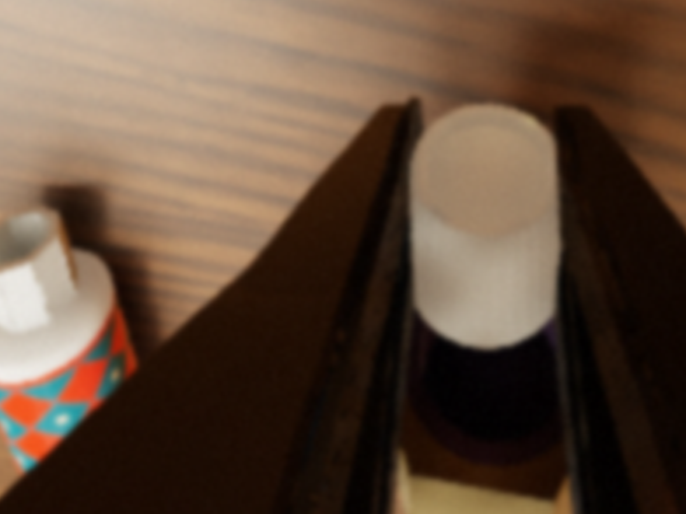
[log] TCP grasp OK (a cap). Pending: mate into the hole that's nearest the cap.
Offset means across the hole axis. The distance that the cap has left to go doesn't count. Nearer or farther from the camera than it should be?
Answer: farther

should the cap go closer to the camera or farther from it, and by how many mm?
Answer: closer to the camera, 2 mm

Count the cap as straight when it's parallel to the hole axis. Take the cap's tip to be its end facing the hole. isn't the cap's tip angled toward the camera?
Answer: yes

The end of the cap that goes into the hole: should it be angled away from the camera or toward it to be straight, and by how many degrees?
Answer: Away from the camera, 4.7°

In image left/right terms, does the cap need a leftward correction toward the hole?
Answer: No

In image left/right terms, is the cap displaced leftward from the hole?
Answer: Yes

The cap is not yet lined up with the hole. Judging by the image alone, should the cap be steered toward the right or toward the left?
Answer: Toward the right
